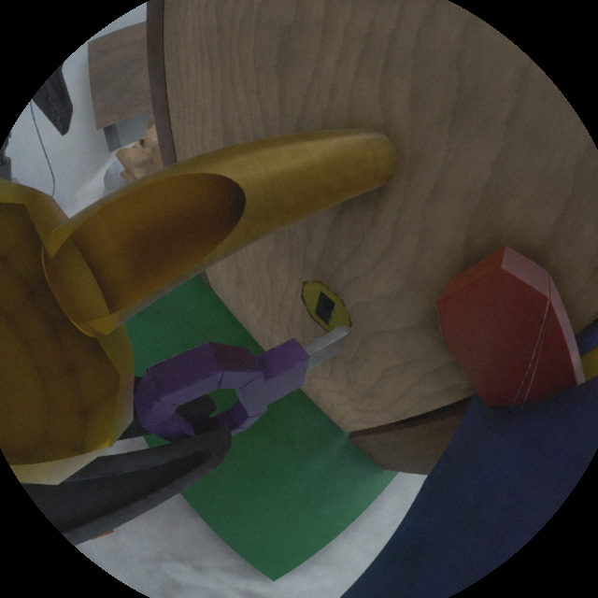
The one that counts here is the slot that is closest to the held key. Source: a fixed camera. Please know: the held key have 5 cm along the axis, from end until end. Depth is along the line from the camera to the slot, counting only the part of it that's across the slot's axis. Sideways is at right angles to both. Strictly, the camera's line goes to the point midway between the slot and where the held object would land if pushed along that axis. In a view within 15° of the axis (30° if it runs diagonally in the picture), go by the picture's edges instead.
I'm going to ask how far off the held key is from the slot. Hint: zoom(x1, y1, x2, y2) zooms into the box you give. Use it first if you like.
zoom(200, 190, 450, 440)
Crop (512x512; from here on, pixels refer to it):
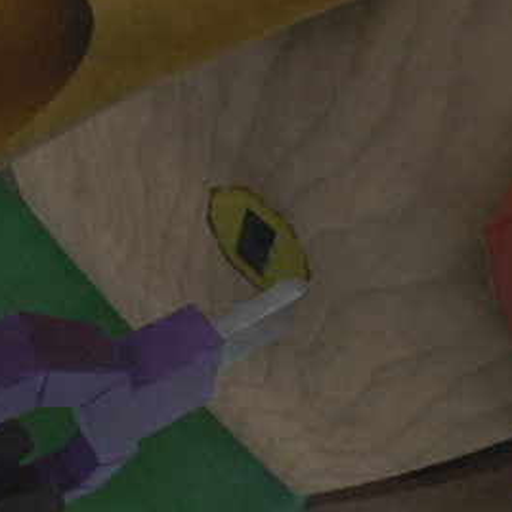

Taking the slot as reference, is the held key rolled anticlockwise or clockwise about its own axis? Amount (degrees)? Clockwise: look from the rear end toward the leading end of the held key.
Anticlockwise, 10 deg

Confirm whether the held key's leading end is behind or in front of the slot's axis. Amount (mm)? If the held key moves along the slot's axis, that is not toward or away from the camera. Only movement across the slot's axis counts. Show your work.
Leading end at (300, 298), slot at (254, 243)
Gap along the axis ≈ 3.0 mm
Pushed straight in, it lands at (314, 284)
Its miss has a component of 18.1 px toward the viewer
Scale that way ≈ 3.71 px/mm
Offset = 18.1 / 3.71 = 4.9 mm
=> In front, 4.9 mm

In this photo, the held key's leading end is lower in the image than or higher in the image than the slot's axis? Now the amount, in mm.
Lower, 9.7 mm

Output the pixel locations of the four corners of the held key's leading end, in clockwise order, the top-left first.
(302, 272), (315, 284), (298, 323), (287, 311)

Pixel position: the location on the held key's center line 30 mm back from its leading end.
(87, 414)

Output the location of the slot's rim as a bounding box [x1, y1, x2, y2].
[238, 211, 275, 272]

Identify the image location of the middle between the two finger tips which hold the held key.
(22, 475)

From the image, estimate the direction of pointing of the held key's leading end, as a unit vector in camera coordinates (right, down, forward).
[0.82, -0.34, 0.46]

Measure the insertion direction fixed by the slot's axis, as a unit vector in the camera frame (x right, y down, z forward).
[0.73, -0.53, 0.44]

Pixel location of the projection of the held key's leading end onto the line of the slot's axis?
(239, 255)

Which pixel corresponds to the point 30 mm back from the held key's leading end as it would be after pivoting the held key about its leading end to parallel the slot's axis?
(117, 459)
